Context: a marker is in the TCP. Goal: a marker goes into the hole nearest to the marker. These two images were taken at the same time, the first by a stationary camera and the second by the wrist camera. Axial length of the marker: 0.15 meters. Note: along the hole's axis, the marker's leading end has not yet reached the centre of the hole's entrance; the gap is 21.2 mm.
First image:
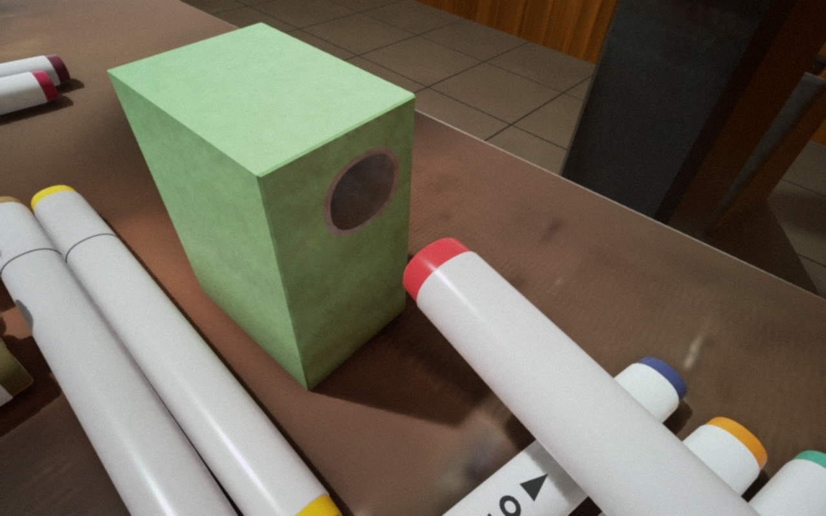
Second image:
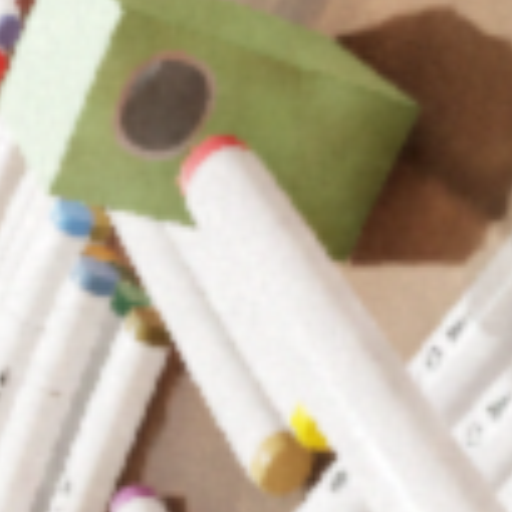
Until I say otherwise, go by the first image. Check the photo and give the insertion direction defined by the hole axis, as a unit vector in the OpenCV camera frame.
[-0.75, -0.50, 0.43]
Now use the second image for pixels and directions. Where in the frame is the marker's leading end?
(212, 165)
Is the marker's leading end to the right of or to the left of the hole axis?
right
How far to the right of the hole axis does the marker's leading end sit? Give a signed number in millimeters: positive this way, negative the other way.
+1.6
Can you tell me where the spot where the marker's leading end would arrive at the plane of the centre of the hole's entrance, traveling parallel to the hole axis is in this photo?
(176, 124)
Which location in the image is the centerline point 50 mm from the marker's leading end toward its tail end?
(324, 339)
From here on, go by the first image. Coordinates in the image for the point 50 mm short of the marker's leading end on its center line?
(636, 470)
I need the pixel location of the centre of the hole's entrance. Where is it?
(364, 192)
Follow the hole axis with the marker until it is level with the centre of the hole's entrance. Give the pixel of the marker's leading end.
(355, 212)
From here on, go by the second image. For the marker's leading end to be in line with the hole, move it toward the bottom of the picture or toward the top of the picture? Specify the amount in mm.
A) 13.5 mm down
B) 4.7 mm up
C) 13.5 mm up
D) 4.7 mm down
B
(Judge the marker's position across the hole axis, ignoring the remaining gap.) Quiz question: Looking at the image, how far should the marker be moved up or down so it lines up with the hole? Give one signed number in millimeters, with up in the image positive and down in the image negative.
+4.7 mm
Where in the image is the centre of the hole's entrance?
(165, 106)
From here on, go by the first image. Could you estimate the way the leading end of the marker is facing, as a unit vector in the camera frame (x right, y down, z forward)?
[-0.63, -0.64, 0.44]
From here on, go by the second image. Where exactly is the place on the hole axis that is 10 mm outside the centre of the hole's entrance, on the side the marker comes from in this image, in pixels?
(180, 124)
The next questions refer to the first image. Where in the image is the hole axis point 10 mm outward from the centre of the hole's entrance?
(397, 213)
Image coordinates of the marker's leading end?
(428, 261)
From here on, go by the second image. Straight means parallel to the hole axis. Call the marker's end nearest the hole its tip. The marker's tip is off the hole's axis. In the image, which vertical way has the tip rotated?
Up
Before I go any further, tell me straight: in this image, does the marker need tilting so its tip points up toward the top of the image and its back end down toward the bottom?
No
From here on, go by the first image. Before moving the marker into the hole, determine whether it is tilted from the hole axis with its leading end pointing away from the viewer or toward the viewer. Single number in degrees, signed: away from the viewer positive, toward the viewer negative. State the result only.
+1
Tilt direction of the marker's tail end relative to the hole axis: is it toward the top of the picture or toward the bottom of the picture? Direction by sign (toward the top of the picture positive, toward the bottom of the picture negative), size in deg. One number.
-11
